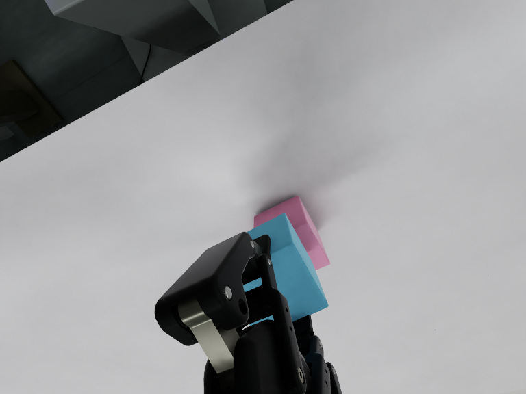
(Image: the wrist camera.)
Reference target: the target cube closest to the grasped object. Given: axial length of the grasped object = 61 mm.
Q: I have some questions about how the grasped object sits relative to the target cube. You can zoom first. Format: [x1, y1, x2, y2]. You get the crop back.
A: [190, 150, 400, 360]
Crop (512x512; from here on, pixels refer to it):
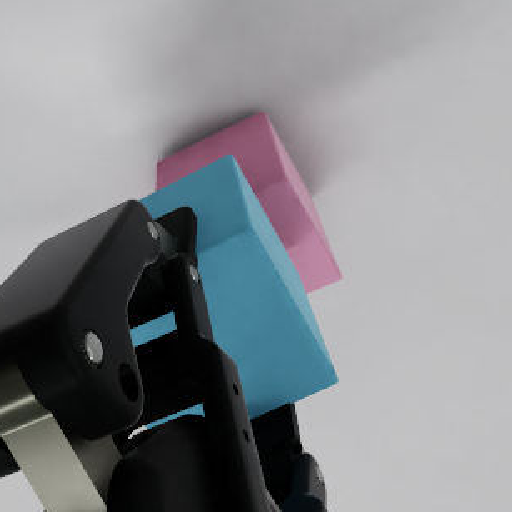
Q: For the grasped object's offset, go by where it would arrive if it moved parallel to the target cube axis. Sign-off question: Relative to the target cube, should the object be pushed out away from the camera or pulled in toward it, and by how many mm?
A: Out away from the camera, 18.2 mm
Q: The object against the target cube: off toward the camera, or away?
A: toward the camera
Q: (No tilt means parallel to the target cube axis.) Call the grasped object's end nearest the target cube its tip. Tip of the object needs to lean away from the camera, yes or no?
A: No
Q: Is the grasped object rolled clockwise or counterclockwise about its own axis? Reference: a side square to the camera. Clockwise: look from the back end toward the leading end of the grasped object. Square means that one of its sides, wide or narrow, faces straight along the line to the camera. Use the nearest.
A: counterclockwise
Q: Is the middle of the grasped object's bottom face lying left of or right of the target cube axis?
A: left
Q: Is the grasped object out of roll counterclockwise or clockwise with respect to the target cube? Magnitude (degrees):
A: 0°
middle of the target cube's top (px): (250, 260)
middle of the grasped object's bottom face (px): (198, 248)
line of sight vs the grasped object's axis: 29°
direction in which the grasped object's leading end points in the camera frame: [-0.01, -0.28, 0.96]
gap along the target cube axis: 0.0103 m
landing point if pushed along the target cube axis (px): (197, 232)
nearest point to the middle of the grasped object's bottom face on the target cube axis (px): (254, 277)
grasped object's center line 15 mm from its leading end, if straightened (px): (200, 275)
